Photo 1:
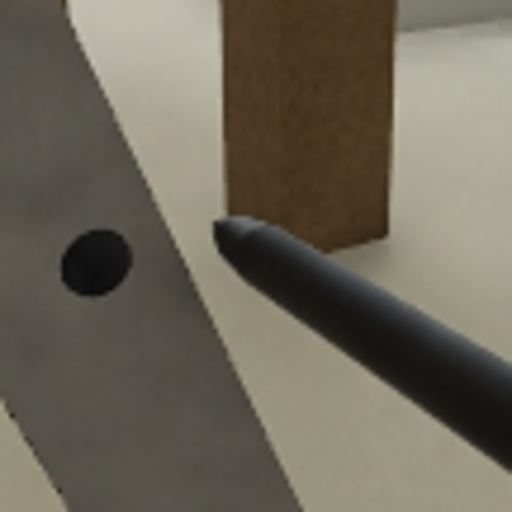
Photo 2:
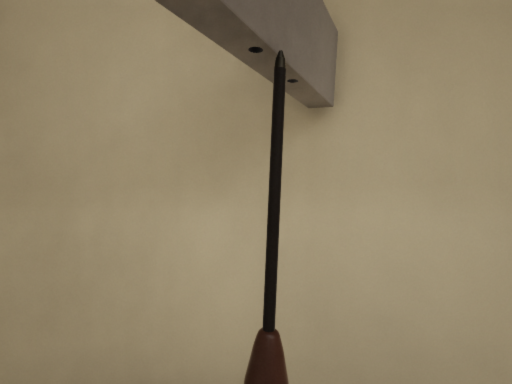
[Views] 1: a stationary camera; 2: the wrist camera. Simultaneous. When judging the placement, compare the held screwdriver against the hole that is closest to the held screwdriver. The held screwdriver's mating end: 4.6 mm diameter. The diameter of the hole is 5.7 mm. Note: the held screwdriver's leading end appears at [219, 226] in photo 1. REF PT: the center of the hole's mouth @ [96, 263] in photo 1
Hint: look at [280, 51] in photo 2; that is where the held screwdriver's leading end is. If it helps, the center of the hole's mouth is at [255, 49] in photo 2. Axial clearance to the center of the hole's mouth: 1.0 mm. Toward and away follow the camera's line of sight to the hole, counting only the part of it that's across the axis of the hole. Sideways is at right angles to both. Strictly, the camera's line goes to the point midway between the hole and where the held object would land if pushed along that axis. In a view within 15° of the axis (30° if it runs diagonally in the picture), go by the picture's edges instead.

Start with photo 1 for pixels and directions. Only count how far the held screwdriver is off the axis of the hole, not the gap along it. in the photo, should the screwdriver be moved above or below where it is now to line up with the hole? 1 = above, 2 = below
2

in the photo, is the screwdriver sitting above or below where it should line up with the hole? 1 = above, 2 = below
1

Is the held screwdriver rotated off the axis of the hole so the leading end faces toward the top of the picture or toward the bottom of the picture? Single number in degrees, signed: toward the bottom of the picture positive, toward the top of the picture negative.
3

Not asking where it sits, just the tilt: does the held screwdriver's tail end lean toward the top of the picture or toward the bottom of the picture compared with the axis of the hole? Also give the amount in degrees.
3° up

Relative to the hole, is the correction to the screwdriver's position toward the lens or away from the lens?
Toward the lens

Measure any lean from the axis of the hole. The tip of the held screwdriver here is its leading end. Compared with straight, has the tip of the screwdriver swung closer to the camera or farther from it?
farther

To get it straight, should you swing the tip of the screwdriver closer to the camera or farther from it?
closer
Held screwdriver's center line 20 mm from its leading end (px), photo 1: [367, 323]
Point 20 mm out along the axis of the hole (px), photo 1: [210, 399]
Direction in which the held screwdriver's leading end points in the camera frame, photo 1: [-0.35, -0.23, 0.91]
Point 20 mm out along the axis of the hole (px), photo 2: [253, 102]
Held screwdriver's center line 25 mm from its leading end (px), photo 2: [277, 117]
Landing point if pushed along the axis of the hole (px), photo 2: [280, 48]
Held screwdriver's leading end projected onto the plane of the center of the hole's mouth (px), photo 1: [213, 222]

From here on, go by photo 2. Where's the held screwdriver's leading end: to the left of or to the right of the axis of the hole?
Right

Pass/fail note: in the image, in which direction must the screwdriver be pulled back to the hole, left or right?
Left
